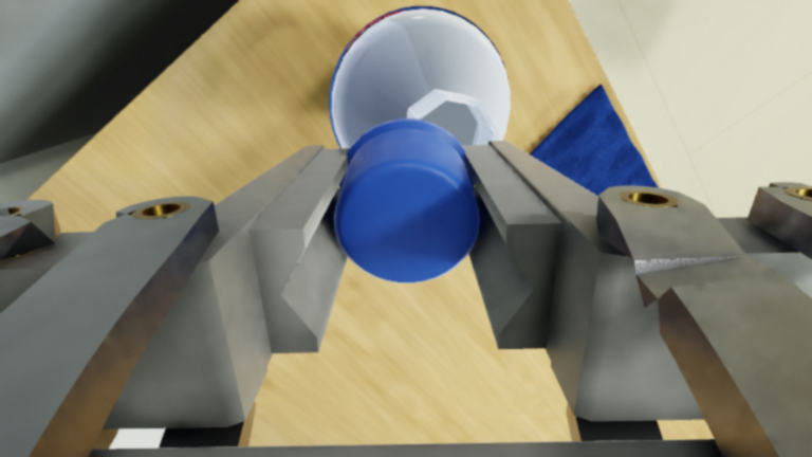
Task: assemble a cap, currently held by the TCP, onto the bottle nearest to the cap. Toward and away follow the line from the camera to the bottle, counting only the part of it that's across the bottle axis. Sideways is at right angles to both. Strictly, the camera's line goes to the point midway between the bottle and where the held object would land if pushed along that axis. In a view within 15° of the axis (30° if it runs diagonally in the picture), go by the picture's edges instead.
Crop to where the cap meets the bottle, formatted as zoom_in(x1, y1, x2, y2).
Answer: zoom_in(220, 0, 590, 370)
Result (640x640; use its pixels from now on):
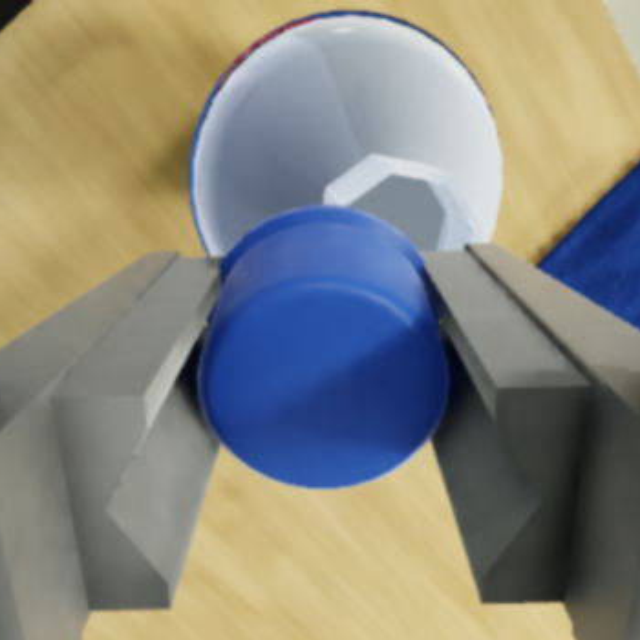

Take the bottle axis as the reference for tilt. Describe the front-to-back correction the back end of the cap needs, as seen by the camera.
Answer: Leaning toward the camera

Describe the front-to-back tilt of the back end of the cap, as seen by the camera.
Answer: Leaning away from the camera

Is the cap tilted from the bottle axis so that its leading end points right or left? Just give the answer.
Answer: right

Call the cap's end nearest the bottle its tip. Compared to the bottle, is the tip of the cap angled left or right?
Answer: Right.
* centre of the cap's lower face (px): (323, 318)
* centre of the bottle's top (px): (402, 246)
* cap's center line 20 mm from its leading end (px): (323, 387)
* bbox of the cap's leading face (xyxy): [208, 205, 437, 414]
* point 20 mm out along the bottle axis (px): (429, 273)
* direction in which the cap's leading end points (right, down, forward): [0.00, -0.52, 0.85]
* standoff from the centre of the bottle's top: 22.4 mm
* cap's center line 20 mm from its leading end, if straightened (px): (338, 366)
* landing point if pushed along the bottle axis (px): (311, 280)
